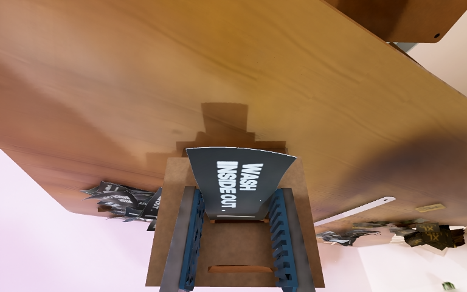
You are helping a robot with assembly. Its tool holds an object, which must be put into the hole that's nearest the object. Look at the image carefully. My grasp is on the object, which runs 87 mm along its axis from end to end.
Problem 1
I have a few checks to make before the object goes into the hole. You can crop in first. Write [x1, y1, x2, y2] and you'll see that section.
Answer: [130, 102, 320, 292]
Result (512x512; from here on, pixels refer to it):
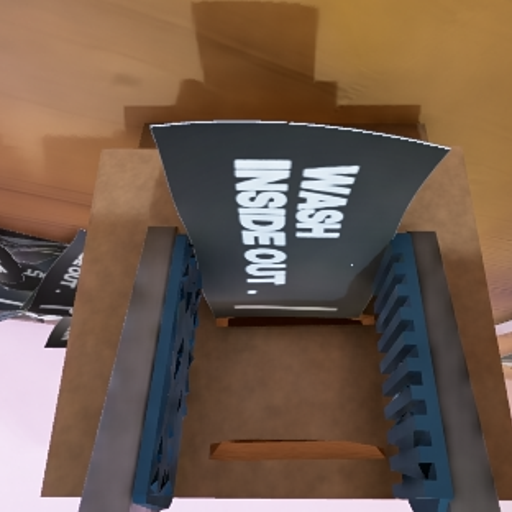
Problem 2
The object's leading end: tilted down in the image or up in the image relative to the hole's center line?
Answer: down
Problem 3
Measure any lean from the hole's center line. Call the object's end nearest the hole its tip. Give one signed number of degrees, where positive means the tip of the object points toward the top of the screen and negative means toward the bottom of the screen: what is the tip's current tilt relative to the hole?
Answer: -12
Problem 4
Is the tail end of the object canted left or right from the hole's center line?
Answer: right
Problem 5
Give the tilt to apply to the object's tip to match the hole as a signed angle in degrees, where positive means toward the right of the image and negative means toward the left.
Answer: +2°
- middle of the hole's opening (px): (295, 317)
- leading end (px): (286, 317)
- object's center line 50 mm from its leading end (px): (290, 243)
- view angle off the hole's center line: 3 degrees
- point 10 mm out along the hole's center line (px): (295, 314)
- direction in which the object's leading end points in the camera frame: [0.00, 0.62, 0.79]
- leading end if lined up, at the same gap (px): (295, 317)
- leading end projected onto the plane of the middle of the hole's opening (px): (286, 317)
